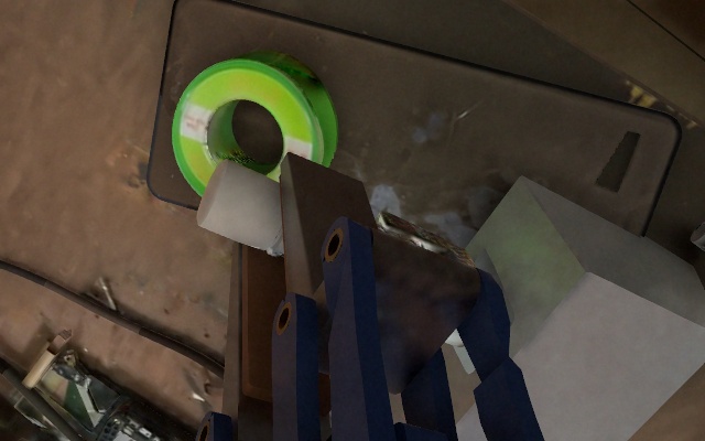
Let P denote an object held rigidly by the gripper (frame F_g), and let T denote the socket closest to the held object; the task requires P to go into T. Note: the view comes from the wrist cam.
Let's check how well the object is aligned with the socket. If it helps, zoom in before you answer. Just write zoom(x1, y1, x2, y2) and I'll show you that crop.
zoom(170, 11, 600, 441)
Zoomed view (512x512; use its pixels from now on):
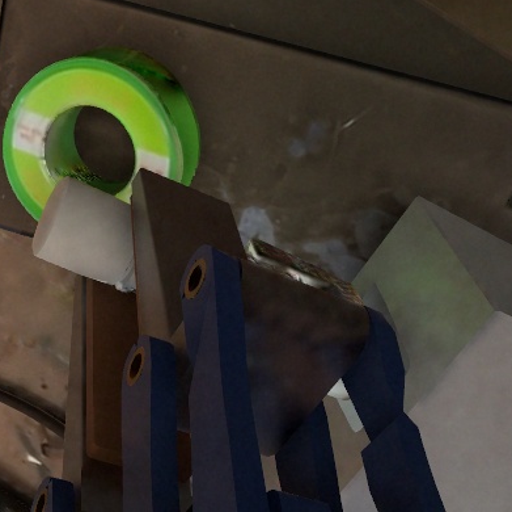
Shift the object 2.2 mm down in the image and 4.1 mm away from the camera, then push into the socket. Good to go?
Not yet. That move goes the wrong way. Swing the object's rear end 4 degrees toward the camera, pivoting on its leading end. Turn it 7 degrees clockwise, as seen from its rear end. Shift the object 2.2 mm down in the image and 4.1 mm toward the camera. Then push it straight in.
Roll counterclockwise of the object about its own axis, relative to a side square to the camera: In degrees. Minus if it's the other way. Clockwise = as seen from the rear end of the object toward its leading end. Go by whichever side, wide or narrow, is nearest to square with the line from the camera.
-20
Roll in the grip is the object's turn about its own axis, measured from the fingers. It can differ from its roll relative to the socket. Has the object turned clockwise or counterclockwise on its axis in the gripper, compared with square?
Counterclockwise
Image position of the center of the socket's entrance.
(363, 358)
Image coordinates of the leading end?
(354, 344)
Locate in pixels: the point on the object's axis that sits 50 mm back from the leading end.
(159, 262)
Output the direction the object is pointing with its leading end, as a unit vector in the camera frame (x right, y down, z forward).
[0.87, 0.38, 0.32]
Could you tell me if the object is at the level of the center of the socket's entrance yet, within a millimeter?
Yes
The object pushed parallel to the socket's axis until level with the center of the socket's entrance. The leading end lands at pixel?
(357, 345)
